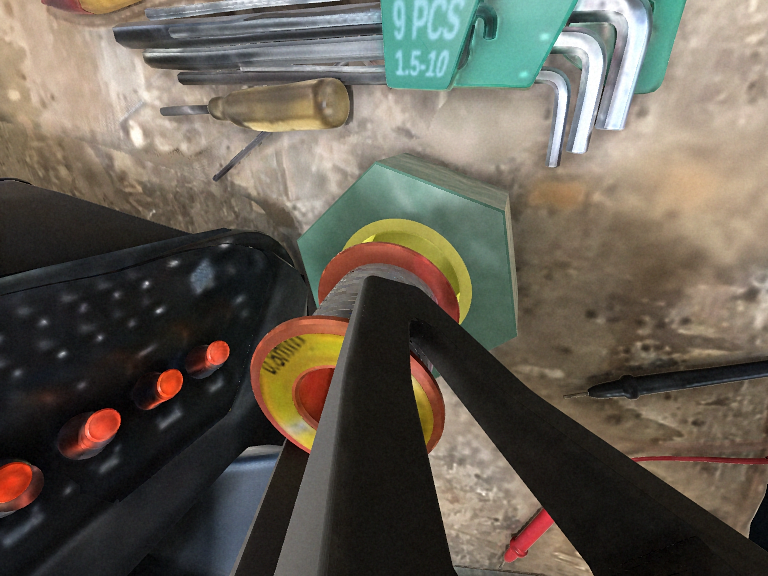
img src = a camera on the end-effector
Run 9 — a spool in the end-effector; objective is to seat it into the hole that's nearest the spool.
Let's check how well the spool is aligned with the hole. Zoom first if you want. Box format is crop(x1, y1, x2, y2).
crop(270, 100, 570, 400)
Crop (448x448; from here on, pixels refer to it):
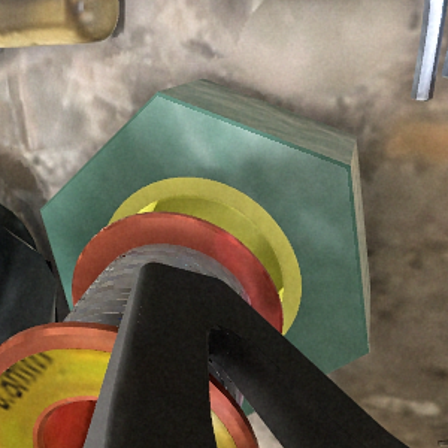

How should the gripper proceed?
Swing the spool's rear end 4.0 degrees left and 5.9 degrees up in the image, pivoting on its leading end. Move the spool 4.6 mm left and 7.5 mm down in the image. Then guide it straight in.
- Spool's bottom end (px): (175, 307)
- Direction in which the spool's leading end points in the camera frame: [0.25, -0.49, 0.83]

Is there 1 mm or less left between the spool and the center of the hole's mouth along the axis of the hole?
No
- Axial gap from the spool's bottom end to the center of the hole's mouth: 32.4 mm
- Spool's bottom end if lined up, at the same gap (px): (155, 334)
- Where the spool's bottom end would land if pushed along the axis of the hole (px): (212, 255)
